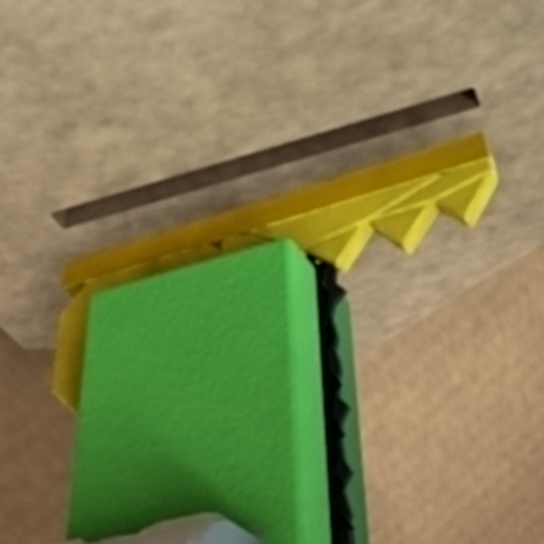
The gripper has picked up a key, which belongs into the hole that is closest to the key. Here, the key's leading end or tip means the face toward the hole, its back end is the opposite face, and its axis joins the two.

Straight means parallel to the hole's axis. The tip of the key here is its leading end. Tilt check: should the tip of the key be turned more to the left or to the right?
left

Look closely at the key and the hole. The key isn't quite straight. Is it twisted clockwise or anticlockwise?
anticlockwise
